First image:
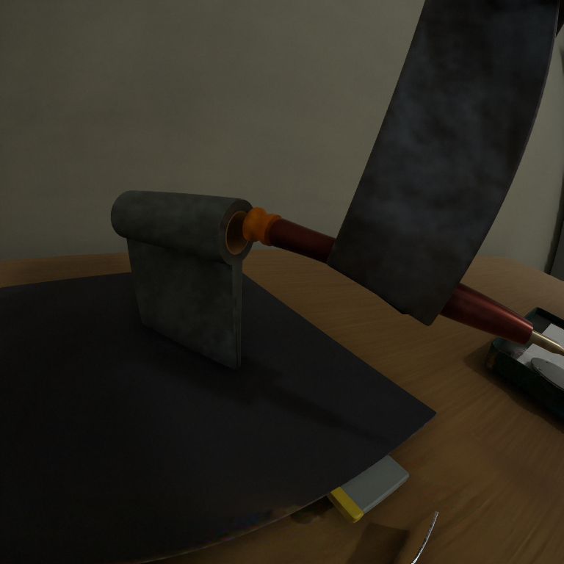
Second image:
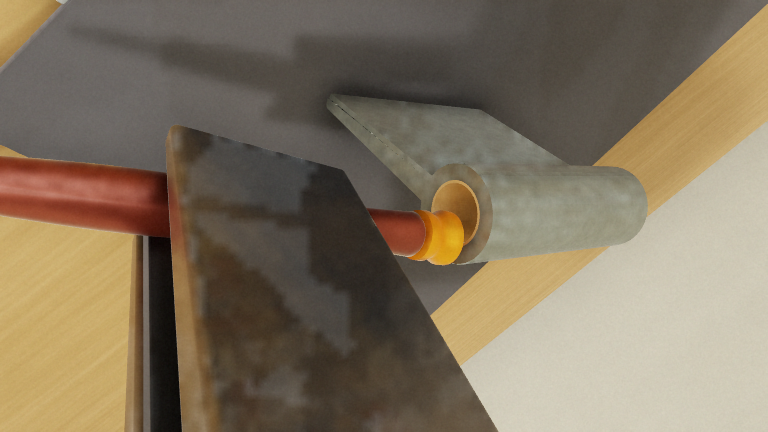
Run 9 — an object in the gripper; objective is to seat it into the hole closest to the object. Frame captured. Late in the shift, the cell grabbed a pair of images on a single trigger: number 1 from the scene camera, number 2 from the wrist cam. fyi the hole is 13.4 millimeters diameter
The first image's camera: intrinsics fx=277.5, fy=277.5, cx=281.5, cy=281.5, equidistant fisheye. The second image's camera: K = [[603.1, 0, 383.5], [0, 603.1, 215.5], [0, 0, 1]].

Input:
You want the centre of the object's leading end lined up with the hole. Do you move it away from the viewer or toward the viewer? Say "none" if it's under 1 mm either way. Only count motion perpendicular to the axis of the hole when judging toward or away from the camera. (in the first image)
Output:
toward

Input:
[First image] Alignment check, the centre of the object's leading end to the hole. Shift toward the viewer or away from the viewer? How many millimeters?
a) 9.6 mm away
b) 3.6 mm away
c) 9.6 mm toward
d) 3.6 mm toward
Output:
d

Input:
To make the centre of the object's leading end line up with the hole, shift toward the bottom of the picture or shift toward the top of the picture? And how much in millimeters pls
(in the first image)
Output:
down, 3.8 mm

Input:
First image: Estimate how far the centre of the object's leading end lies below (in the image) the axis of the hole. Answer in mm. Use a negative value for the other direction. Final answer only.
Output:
-3.8

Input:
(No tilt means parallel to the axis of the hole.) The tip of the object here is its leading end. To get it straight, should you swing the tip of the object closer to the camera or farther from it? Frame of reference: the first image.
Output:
closer

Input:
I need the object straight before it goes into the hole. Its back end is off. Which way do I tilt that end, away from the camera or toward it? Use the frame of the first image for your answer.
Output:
Away from the camera.

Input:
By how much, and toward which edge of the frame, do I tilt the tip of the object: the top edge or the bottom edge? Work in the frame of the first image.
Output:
7.2° toward the bottom edge

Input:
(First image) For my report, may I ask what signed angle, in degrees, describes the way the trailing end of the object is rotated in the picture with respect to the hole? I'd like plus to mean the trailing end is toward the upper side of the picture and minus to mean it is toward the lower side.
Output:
-7.2°

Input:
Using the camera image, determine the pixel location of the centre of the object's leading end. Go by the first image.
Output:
[252, 223]

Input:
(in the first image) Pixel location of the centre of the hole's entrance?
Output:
[238, 232]

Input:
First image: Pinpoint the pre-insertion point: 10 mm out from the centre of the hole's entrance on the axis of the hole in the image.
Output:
[265, 237]

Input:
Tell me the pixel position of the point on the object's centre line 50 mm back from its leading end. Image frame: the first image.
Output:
[400, 277]

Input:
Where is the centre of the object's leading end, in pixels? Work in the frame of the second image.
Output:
[446, 238]

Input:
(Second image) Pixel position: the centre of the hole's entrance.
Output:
[454, 213]

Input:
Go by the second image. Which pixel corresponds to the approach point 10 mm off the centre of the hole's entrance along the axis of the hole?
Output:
[420, 215]

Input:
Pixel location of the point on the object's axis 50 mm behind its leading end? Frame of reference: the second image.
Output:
[226, 212]

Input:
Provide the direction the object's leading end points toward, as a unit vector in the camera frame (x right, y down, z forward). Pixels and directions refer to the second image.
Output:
[0.79, 0.11, 0.60]

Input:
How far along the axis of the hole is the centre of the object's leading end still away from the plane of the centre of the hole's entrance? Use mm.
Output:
2.3 mm

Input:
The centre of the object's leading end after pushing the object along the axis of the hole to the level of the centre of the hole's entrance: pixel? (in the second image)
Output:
[454, 237]

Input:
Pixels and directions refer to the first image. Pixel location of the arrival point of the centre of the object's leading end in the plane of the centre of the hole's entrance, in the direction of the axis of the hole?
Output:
[246, 222]

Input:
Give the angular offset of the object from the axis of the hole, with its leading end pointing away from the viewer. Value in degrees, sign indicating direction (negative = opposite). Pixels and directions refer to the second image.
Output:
-0.9

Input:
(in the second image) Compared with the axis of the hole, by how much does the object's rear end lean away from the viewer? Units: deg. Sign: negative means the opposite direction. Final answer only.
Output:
0.9

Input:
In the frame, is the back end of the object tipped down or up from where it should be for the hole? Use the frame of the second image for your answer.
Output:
up
